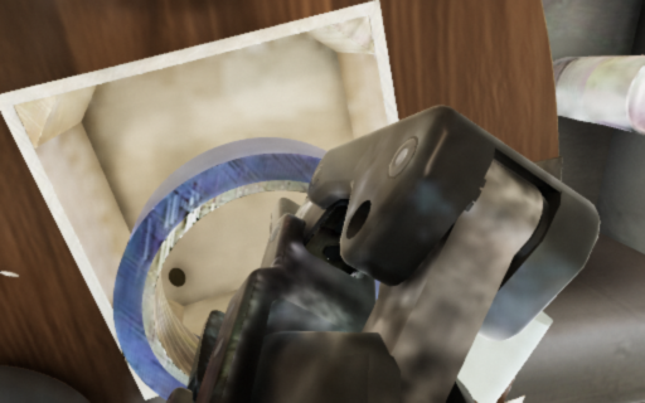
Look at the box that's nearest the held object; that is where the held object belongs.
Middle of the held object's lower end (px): [267, 267]
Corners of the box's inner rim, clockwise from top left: [11, 104], [369, 14], [419, 298], [151, 389]
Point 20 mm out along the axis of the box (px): [255, 238]
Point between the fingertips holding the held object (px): [267, 271]
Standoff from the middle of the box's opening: 14.3 mm

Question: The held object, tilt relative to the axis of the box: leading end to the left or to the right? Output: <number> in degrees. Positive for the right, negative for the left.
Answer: -1

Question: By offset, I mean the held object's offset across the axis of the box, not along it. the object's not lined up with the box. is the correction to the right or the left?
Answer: to the left
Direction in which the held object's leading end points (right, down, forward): [-0.24, -0.32, 0.92]
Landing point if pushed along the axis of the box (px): [264, 251]

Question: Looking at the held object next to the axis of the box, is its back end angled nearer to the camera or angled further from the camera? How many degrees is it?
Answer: 0°
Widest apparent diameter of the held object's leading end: 267 px
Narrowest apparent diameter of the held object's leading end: 235 px

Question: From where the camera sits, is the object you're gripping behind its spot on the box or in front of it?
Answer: Behind

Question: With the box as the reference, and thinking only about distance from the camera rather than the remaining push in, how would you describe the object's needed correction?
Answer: Closer to the camera
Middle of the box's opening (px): [251, 218]
